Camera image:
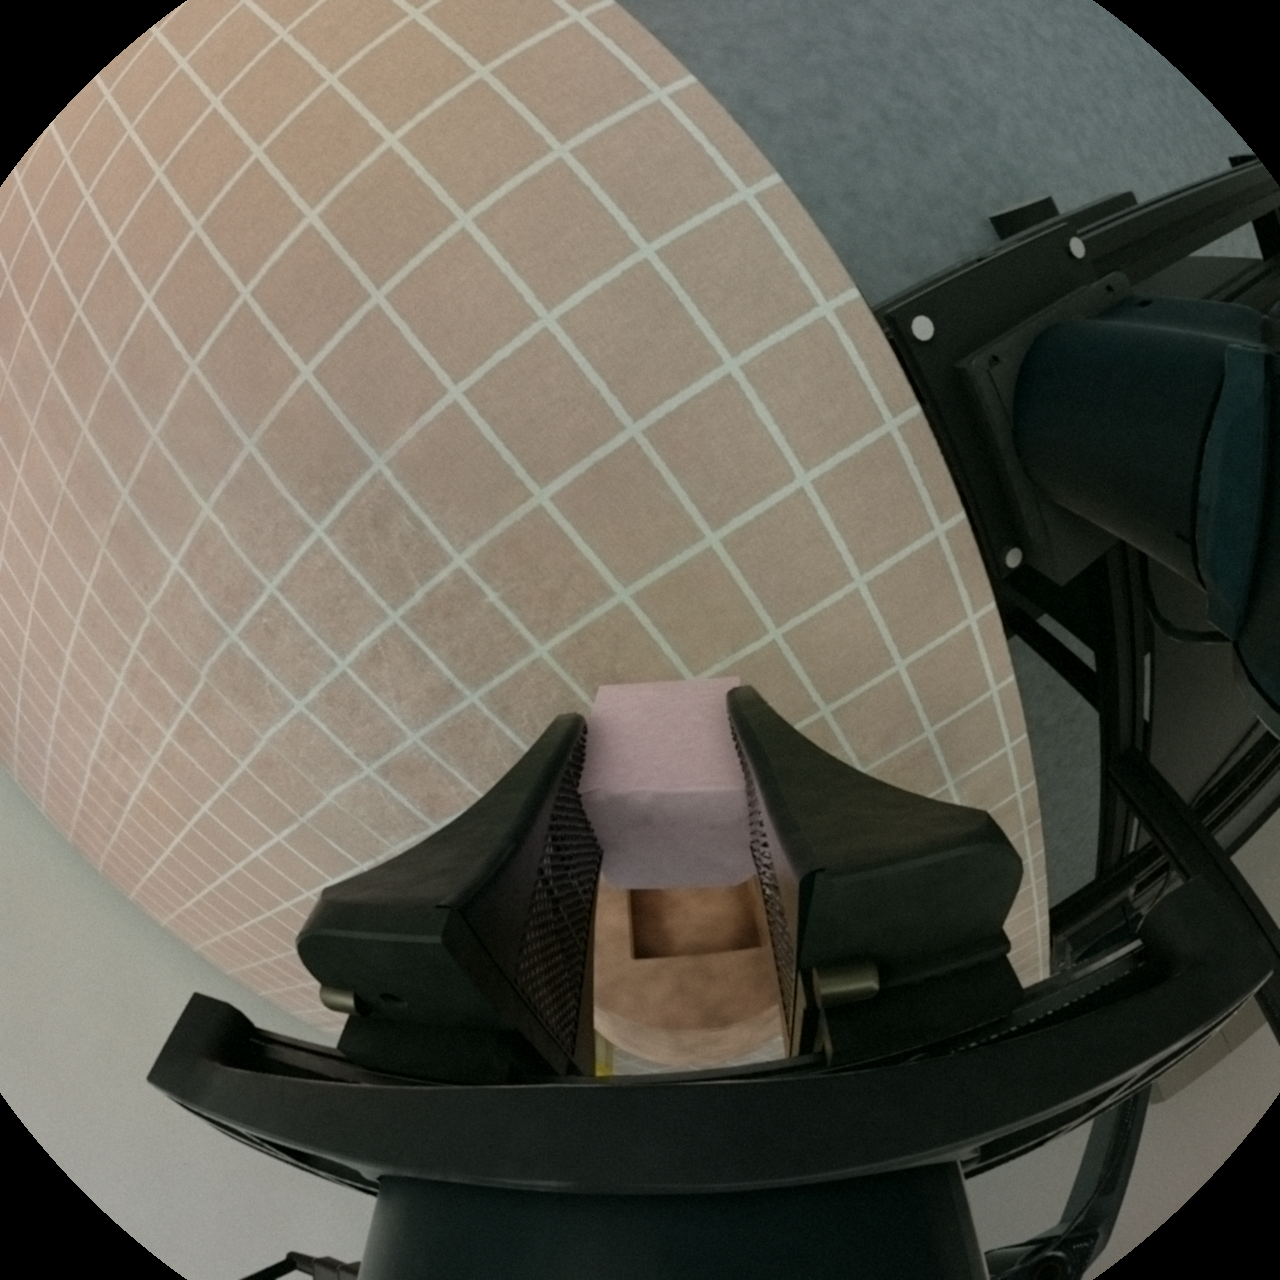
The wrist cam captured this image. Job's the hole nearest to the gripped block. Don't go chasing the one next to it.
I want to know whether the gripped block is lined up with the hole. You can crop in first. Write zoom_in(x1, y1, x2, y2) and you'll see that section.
zoom_in(510, 600, 880, 970)
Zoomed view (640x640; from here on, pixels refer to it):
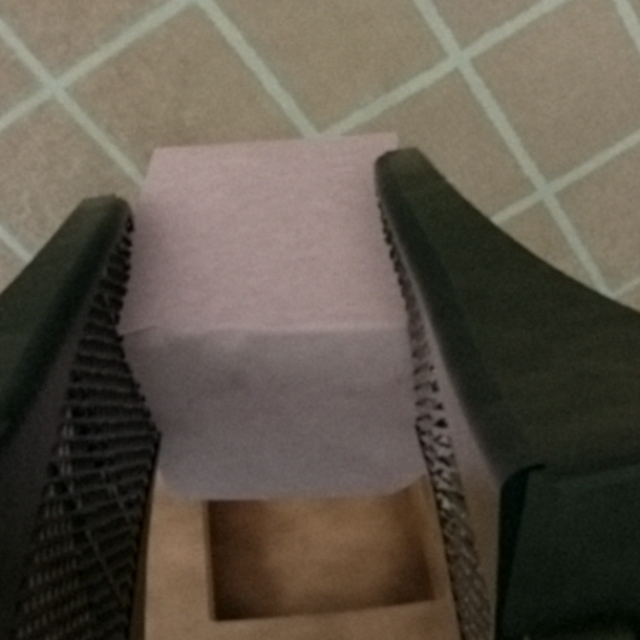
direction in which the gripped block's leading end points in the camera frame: [0.20, 0.87, 0.45]
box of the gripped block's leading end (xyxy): [158, 304, 432, 501]
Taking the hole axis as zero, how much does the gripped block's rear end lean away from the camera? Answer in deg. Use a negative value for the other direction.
1
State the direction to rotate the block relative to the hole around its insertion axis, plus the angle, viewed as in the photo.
counterclockwise, 9°
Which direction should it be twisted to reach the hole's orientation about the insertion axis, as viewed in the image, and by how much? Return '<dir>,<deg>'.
counterclockwise,9
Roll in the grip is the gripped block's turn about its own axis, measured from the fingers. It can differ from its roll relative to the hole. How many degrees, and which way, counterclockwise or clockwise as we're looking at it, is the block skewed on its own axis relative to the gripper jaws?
8 degrees clockwise
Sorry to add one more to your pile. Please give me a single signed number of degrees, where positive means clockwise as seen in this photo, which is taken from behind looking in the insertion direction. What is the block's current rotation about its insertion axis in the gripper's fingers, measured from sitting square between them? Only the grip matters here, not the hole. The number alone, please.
8
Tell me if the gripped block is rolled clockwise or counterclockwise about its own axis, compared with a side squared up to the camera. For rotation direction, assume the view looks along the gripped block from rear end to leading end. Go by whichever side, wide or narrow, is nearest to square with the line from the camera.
clockwise
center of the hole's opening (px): (313, 514)
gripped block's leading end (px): (304, 398)
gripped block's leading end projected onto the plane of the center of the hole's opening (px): (312, 513)
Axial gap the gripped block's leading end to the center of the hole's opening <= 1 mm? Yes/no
no
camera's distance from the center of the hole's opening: 15.7 cm
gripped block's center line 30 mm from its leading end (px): (267, 234)
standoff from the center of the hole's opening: 29.4 mm
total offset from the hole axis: 0.2 mm
